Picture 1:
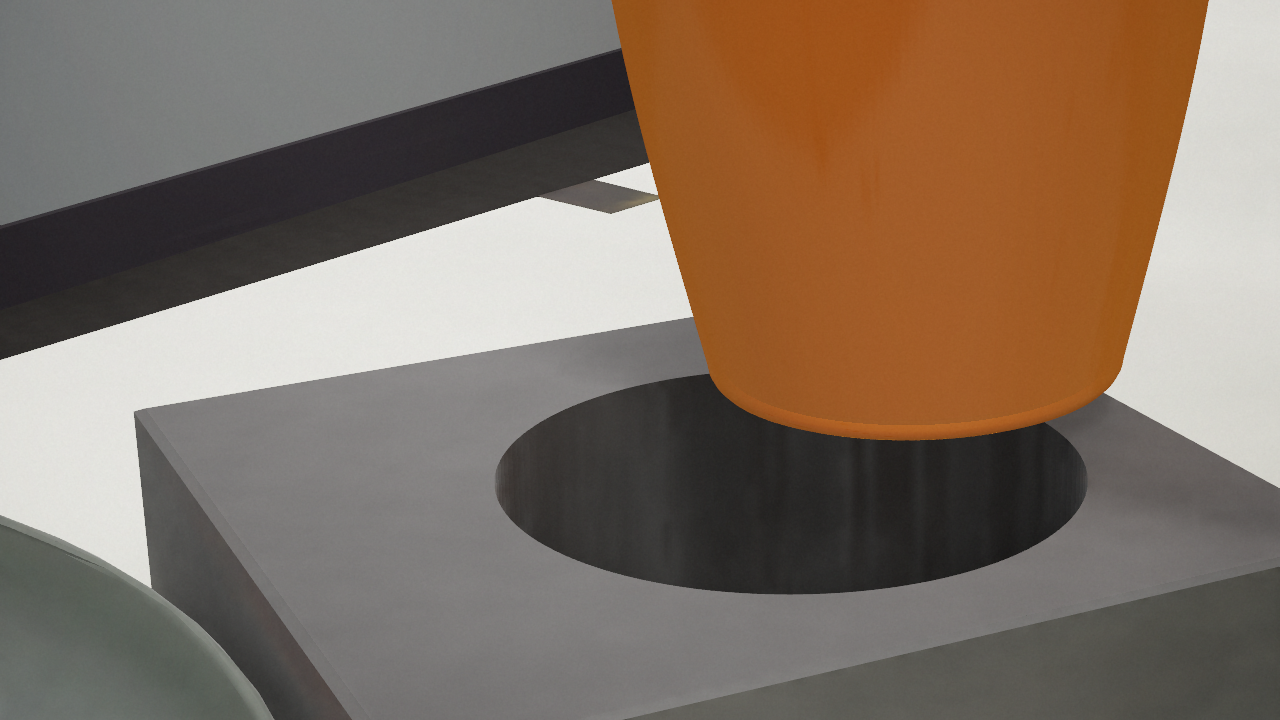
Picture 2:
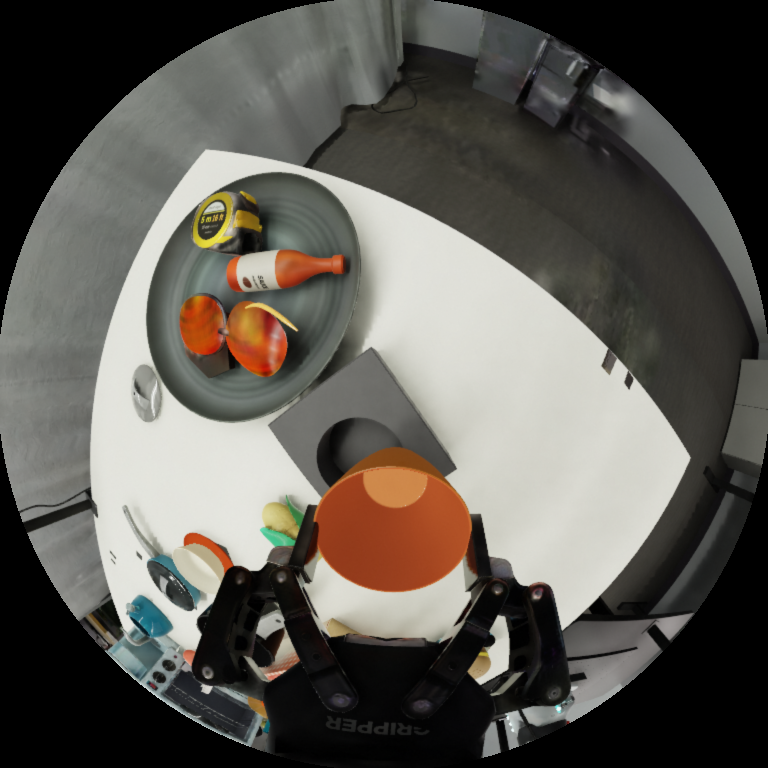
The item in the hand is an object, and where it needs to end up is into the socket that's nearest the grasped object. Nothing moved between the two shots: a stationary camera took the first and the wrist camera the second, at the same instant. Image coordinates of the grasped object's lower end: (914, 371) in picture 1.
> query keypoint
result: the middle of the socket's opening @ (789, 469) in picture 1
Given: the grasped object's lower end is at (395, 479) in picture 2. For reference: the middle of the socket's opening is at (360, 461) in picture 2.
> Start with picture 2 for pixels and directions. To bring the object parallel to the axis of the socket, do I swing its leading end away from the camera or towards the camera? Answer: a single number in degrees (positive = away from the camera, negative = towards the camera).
-2
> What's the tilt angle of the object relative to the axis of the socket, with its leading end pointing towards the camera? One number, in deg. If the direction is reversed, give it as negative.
-2
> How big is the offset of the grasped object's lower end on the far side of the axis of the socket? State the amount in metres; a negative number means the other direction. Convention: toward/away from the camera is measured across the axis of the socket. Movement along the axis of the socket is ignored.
0.006
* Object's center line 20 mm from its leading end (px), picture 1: (911, 219)
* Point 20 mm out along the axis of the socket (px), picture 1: (788, 307)
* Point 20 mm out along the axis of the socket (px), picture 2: (355, 471)
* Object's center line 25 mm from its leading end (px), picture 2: (394, 493)
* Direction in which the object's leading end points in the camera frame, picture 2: [0.06, -0.04, 1.00]
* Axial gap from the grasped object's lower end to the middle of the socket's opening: 0.003 m
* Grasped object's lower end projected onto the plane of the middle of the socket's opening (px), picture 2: (395, 477)
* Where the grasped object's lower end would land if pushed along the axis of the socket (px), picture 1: (913, 394)
